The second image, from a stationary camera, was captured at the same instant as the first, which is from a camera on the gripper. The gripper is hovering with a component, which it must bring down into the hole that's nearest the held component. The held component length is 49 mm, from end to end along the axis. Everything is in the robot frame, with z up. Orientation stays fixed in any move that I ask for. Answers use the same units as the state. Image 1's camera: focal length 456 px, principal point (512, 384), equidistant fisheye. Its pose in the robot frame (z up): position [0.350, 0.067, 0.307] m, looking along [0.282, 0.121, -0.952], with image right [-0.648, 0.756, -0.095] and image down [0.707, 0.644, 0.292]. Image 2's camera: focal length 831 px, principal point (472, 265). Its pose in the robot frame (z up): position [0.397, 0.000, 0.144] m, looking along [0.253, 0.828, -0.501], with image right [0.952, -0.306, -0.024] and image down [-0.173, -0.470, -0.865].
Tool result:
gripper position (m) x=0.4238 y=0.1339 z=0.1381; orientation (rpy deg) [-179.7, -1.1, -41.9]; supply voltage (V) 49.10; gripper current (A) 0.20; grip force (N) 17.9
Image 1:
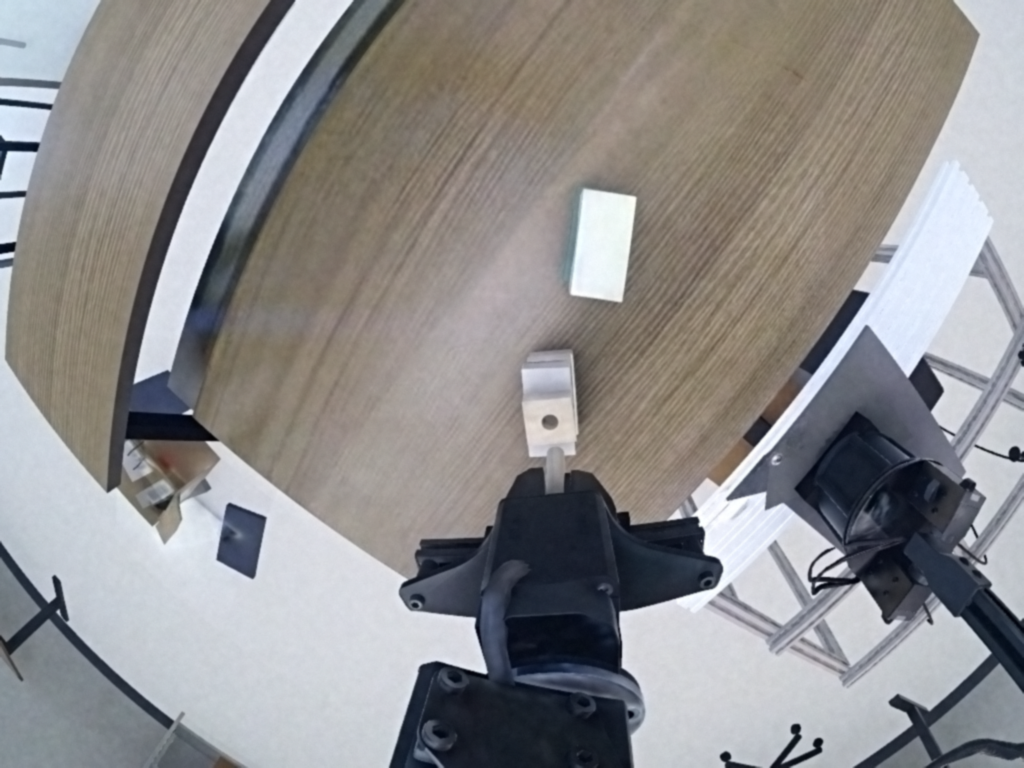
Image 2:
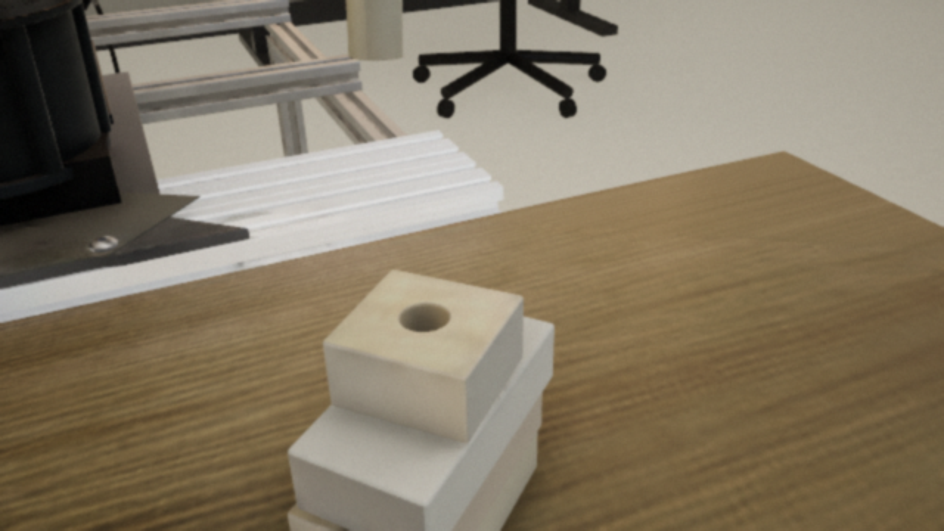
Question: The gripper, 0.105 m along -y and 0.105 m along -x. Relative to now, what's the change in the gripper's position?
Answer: x=-0.1050 y=-0.1050 z=0.0000
